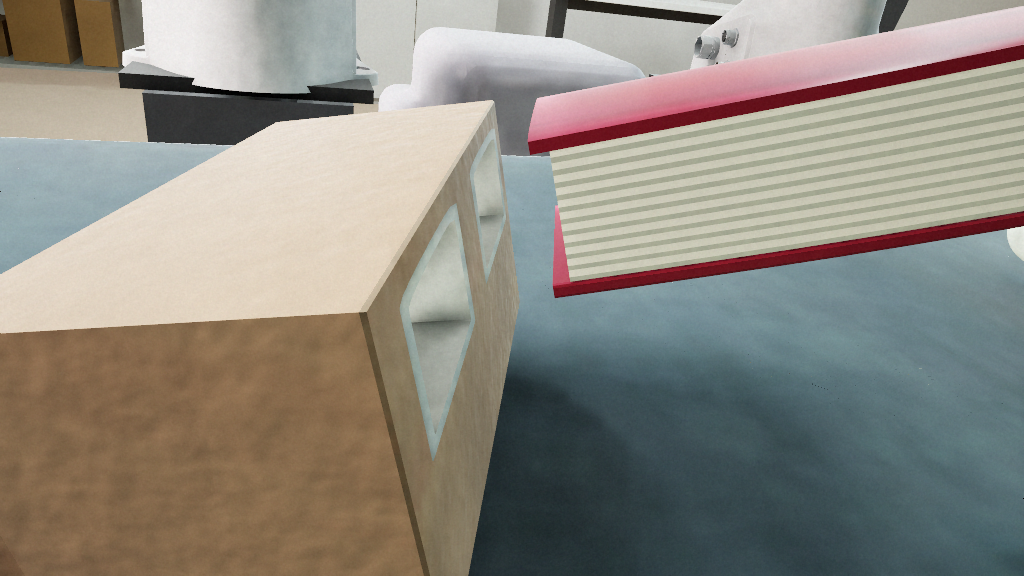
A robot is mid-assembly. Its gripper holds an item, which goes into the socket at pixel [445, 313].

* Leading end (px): (543, 184)
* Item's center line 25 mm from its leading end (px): (737, 152)
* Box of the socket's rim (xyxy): [407, 212, 471, 436]
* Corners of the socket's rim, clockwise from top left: (453, 212), (471, 320), (435, 436), (407, 303)
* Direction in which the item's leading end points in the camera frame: [-0.98, 0.14, 0.13]
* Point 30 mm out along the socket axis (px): (633, 302)
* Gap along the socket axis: 18.6 mm
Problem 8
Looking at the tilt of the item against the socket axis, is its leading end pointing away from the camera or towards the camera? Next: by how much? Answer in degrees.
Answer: 1 degree towards
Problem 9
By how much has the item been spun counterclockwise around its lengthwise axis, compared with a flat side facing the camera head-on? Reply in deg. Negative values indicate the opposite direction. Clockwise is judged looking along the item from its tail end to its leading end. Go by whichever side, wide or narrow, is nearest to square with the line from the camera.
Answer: 14
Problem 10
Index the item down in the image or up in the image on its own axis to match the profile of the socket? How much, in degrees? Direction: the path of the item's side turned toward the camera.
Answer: 3 degrees down
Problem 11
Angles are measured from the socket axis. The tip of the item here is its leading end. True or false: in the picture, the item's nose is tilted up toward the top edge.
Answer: False
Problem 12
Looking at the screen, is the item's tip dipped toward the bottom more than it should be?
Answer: Yes
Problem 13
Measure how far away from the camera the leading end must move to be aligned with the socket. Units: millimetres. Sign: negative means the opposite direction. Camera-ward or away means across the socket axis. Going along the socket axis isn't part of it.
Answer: 16.2
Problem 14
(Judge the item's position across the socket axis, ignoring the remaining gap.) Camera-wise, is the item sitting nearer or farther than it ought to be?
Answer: nearer
